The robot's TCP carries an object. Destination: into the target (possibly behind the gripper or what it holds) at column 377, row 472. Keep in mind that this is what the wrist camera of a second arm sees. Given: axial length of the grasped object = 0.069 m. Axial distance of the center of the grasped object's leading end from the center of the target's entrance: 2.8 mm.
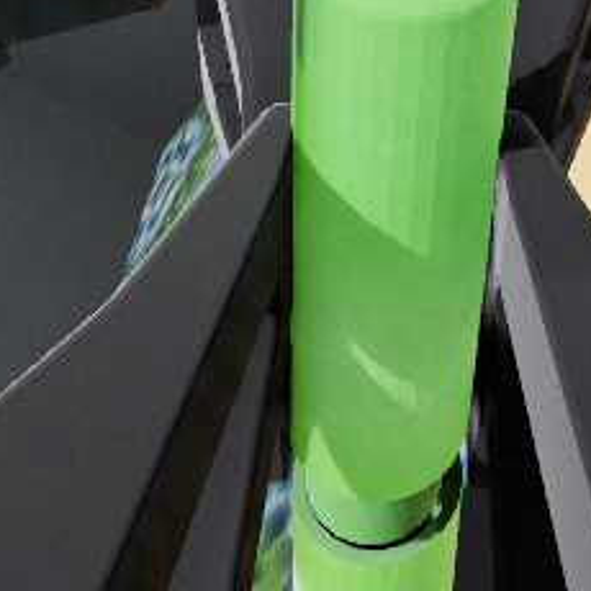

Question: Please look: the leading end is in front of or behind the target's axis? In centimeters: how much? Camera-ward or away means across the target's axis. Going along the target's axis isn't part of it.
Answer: in front, 0.18 cm
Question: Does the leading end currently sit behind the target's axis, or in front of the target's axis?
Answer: in front
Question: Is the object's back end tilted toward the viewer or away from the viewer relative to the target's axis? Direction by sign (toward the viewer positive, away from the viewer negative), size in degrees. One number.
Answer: -1
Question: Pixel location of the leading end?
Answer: (374, 472)
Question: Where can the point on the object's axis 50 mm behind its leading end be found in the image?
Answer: (398, 112)
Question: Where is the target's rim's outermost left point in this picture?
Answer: (304, 472)
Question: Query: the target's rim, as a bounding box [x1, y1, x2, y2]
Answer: [304, 403, 449, 549]
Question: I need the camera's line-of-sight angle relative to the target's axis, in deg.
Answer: 32°
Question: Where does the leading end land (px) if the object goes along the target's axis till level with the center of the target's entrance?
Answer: (373, 488)
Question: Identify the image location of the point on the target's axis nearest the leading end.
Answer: (378, 456)
